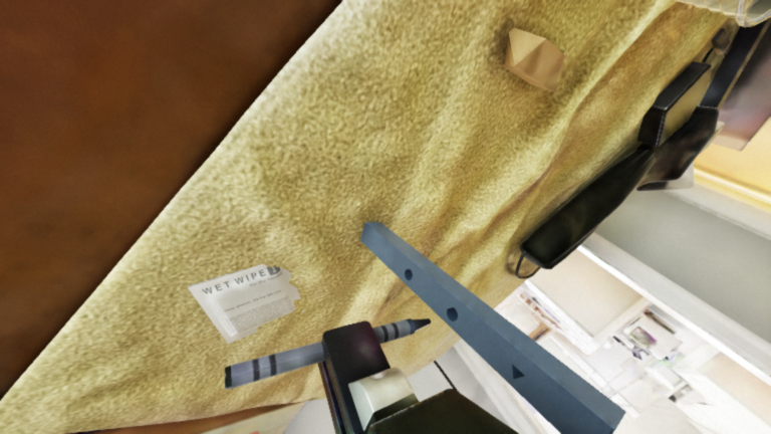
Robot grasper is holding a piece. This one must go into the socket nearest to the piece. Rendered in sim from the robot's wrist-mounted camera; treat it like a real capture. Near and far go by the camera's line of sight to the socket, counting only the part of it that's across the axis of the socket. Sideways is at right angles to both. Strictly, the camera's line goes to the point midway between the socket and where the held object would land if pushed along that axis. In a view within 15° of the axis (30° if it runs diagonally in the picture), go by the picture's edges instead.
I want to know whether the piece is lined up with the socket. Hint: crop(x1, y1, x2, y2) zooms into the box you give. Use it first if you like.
crop(370, 260, 480, 370)
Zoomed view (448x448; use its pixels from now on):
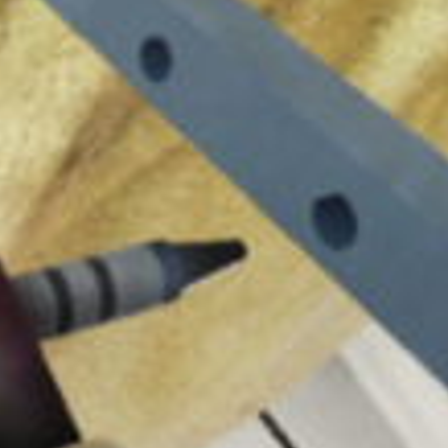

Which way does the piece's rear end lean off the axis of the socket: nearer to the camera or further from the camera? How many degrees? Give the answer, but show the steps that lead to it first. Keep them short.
Leading end at [243, 248]
30 mm back along its center line: [35, 307]
If it were straight, that would be at [54, 304]
The difference has a component of 20.9 px further from the camera
At about 5.05 px/mm, that's 20.9 / 5.05 = 4.1 mm
Its rear end leans asin(4.1 / 30) = 8° that way, so its leading end points nearer to the camera
Final answer: further, 8°
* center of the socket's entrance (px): [334, 220]
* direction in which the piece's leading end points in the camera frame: [0.86, -0.03, 0.50]
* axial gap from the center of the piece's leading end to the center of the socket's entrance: 18.1 mm
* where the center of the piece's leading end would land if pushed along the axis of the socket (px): [335, 221]
